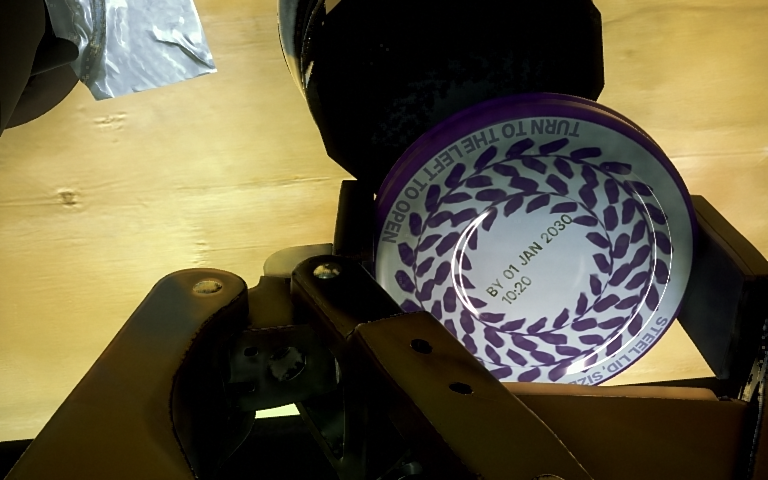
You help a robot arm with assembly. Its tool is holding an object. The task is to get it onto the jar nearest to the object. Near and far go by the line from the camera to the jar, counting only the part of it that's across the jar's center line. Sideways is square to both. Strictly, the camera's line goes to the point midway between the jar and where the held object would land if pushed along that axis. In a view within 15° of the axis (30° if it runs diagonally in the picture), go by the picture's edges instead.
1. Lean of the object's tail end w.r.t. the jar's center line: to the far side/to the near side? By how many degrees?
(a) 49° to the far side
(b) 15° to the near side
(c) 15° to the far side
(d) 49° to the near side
b
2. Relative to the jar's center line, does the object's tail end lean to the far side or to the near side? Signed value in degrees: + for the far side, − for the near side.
-15
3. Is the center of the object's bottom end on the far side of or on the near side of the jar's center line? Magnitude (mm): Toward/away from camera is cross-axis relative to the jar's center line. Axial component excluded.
32.3 mm to the far side
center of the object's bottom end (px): [525, 249]
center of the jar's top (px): [458, 87]
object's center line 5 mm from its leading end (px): [529, 260]
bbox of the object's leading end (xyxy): [366, 93, 686, 381]
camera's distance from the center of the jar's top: 15.5 cm
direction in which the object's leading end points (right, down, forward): [0.00, -0.42, 0.91]
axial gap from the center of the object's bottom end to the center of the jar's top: 15.8 mm
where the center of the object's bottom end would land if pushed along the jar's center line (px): [507, 205]
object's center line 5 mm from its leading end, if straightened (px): [531, 265]
